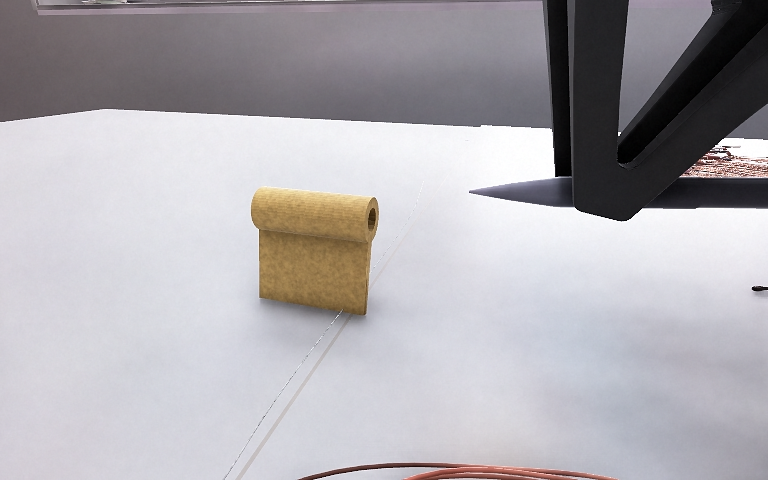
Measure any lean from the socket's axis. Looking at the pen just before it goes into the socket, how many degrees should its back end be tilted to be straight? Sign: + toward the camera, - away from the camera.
+2°

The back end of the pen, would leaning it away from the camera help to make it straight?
No

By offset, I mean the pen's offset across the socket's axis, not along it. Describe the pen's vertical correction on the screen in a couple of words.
Move it down

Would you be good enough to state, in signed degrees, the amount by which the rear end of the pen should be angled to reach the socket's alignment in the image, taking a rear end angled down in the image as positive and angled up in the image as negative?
+5°

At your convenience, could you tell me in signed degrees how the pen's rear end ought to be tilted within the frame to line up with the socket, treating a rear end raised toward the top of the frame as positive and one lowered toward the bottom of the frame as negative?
-5°

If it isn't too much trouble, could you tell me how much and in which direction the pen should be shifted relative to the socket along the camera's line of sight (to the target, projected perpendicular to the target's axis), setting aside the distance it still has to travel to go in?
4.2 mm away from the camera

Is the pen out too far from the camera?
No
